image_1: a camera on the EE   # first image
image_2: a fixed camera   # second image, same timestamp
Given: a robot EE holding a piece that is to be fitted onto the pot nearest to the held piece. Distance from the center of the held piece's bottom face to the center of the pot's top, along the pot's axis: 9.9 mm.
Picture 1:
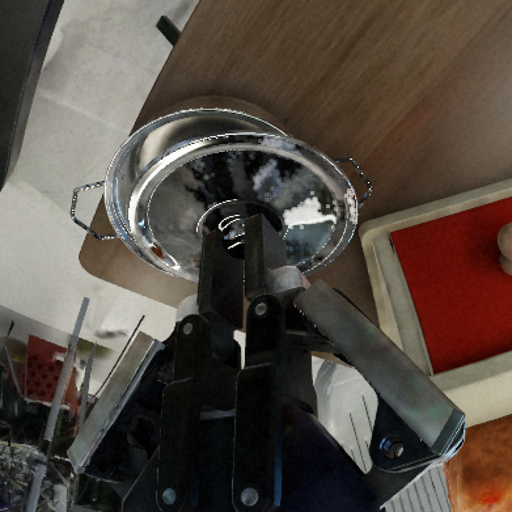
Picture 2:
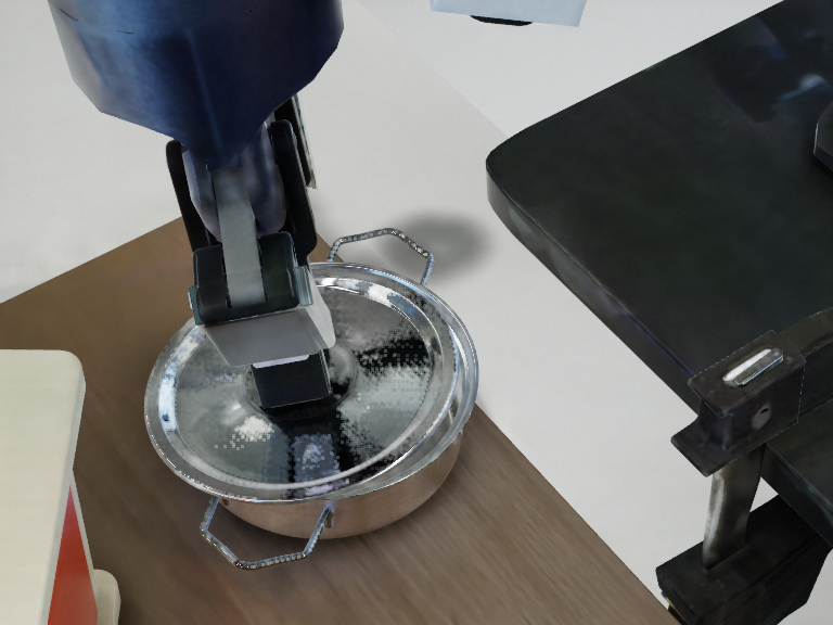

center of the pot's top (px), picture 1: [211, 210]
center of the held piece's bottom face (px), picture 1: [242, 224]
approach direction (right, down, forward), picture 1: [0.04, -0.70, 0.71]
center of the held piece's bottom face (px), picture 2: [301, 385]
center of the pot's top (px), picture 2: [321, 375]
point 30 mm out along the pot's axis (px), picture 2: [315, 310]
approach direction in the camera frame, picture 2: [0.03, 0.68, 0.74]
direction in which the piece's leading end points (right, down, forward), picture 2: [0.16, 0.70, 0.70]
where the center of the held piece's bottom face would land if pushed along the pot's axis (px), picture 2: [303, 406]
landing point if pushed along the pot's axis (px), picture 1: [242, 209]
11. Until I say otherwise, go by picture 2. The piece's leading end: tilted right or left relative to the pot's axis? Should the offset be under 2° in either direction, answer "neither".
right
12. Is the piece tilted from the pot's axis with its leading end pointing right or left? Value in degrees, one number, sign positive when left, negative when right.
-7
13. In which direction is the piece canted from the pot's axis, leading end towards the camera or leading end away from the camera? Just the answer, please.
towards
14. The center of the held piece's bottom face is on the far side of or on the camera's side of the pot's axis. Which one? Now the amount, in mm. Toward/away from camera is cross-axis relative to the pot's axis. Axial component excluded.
12 mm to the camera's side
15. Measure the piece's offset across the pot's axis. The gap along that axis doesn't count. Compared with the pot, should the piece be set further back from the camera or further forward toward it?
Further back
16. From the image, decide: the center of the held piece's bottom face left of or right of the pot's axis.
left
